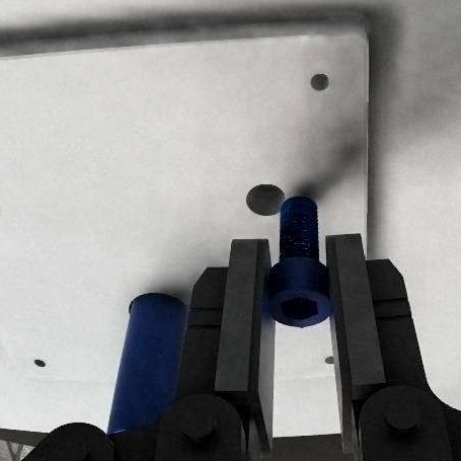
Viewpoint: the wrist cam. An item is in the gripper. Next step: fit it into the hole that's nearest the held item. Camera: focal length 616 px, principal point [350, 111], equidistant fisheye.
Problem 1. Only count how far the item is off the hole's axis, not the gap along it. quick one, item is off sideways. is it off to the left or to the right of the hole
to the right
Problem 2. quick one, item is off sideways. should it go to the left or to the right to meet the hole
to the left
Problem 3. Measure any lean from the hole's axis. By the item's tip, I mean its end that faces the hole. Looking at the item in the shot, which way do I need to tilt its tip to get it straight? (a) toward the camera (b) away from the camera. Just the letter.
b
